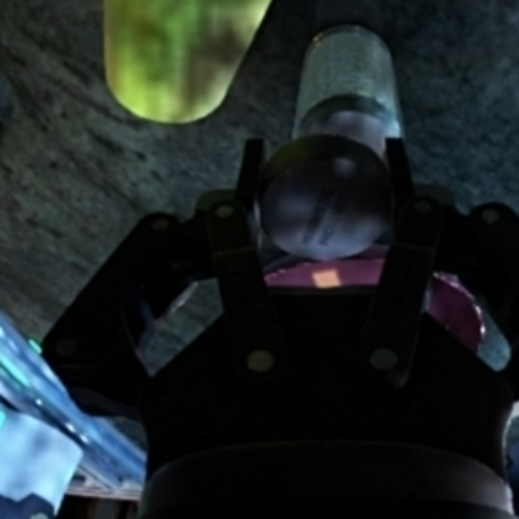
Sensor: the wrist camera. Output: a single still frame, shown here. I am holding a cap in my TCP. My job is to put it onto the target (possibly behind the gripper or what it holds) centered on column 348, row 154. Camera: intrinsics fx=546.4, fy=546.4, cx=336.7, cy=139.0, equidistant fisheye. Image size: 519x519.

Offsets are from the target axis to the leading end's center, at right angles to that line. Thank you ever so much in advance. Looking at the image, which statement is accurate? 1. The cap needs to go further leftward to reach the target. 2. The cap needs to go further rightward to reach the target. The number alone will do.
2
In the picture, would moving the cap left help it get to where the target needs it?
No
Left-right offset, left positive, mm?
9 mm
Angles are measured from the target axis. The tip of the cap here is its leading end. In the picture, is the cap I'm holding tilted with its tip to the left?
Yes
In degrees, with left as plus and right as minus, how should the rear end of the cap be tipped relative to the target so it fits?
+3°
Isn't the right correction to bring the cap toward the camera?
No
